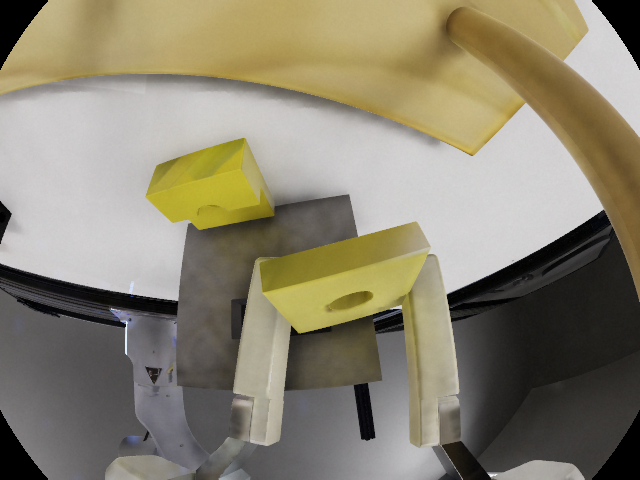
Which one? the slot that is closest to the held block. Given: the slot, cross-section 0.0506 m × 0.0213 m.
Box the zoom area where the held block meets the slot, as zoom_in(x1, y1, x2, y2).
zoom_in(110, 100, 490, 480)
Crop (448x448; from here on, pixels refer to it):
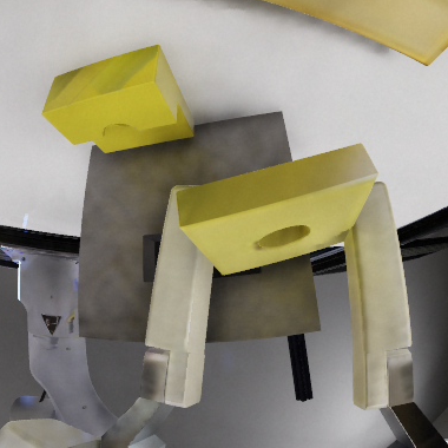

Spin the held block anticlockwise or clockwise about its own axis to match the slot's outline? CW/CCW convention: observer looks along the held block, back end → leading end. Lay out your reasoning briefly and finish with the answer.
Across its leading end, its midline runs from [217, 251] to [336, 219]
Matched to the slot, that would run from [216, 244] to [339, 226]
So it's rolled about 8° anticlockwise
Answer: Clockwise

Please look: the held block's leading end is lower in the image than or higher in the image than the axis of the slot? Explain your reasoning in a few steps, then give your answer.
Leading end at [278, 236], slot at [197, 254]
Gap along the axis ≈ 2.8 mm
Pushed straight in, it lands at [278, 237]
Its miss has a component of 15.0 px toward the top of the picture
Scale that way ≈ 2.38 px/mm
Offset = 15.0 / 2.38 = 6.3 mm
Answer: Higher

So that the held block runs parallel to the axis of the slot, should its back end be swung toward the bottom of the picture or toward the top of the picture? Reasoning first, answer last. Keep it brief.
Leading end at [278, 236]
50 mm back along its center line: [271, 167]
If it were straight, that would be at [273, 189]
The difference has a component of 22.5 px toward the top of the picture
At about 3.77 px/mm, that's 22.5 / 3.77 = 6.0 mm
Its back end leans asin(6.0 / 50) = 7° that way, so its leading end points toward the bottom of the picture
Answer: Down

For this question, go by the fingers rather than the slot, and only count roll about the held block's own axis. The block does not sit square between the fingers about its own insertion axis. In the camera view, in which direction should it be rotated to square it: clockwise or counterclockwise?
Clockwise

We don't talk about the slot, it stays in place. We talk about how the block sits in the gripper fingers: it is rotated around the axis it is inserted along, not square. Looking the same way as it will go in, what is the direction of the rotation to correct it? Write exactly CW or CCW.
CW

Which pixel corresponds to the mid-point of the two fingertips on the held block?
[279, 192]

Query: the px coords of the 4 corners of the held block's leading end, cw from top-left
[213, 229], [328, 198], [345, 241], [222, 275]

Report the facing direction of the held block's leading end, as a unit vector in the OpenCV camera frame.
[0.12, 0.55, 0.82]

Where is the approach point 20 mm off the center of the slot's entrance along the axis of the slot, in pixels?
[181, 244]

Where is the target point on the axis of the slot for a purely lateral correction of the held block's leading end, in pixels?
[195, 253]

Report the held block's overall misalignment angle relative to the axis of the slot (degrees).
7°
